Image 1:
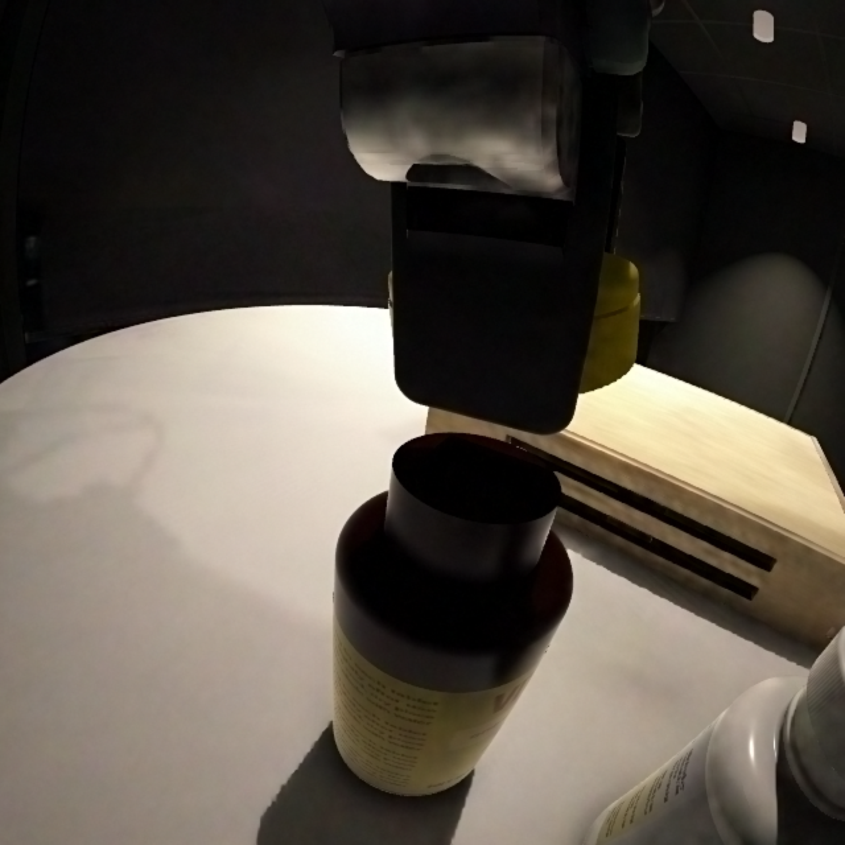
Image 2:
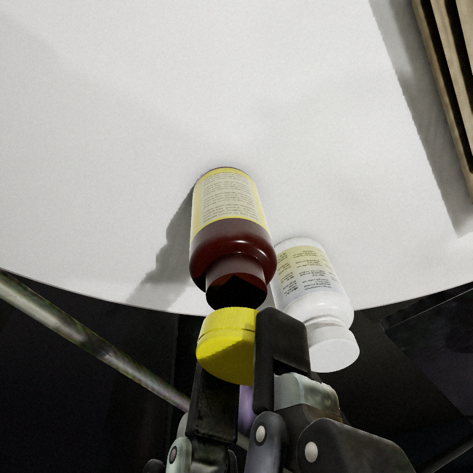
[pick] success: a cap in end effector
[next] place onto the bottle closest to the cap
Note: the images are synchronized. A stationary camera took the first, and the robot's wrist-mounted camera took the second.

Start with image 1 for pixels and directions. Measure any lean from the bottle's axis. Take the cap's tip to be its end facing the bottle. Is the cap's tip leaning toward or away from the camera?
It's leaning away from the camera.

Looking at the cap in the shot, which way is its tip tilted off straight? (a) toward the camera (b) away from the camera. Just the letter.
b

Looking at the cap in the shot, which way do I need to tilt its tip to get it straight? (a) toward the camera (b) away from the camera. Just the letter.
a

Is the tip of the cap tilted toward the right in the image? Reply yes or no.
yes

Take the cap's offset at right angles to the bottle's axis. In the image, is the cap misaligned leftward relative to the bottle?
No

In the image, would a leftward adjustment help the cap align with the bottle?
Yes

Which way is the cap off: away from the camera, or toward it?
away
